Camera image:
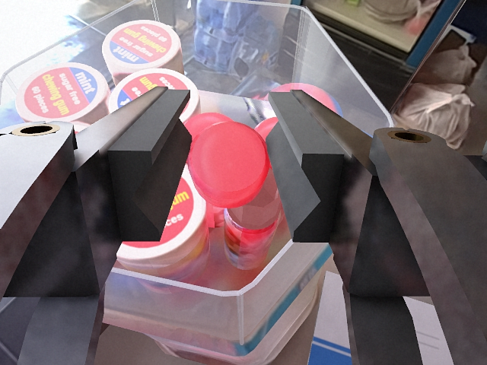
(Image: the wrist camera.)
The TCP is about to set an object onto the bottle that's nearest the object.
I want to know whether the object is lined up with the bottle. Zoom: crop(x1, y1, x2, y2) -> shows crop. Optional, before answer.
crop(110, 80, 320, 290)
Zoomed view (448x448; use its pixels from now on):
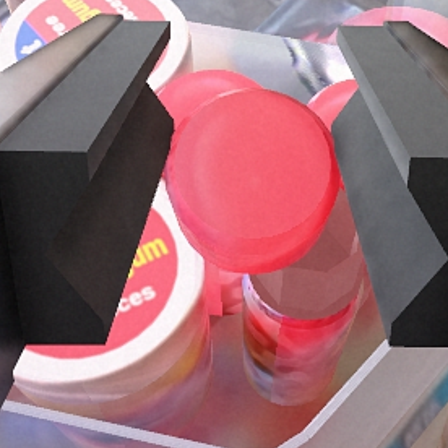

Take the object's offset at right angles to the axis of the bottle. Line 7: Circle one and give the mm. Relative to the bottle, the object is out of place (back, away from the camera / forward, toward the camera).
Forward, toward the camera, 3.2 mm

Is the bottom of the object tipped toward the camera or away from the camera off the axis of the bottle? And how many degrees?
away, 14 degrees

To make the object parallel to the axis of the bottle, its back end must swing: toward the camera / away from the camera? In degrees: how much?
away, 14 degrees

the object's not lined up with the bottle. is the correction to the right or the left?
to the right

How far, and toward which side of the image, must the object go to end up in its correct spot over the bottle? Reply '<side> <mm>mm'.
right 12.2mm

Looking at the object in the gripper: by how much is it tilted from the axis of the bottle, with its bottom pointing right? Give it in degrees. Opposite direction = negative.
-1

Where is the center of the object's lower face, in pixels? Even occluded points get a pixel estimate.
[252, 198]

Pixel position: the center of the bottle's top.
[312, 227]

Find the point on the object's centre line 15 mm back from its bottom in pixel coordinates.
[252, 171]

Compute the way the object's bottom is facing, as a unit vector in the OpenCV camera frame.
[-0.05, 0.26, 0.96]

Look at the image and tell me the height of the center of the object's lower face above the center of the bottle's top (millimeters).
14.8 mm

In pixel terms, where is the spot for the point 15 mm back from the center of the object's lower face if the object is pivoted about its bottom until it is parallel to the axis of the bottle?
[253, 152]

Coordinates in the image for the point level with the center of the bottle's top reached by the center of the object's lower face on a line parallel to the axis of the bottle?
[251, 235]

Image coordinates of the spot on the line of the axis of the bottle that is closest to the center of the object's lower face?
[318, 190]
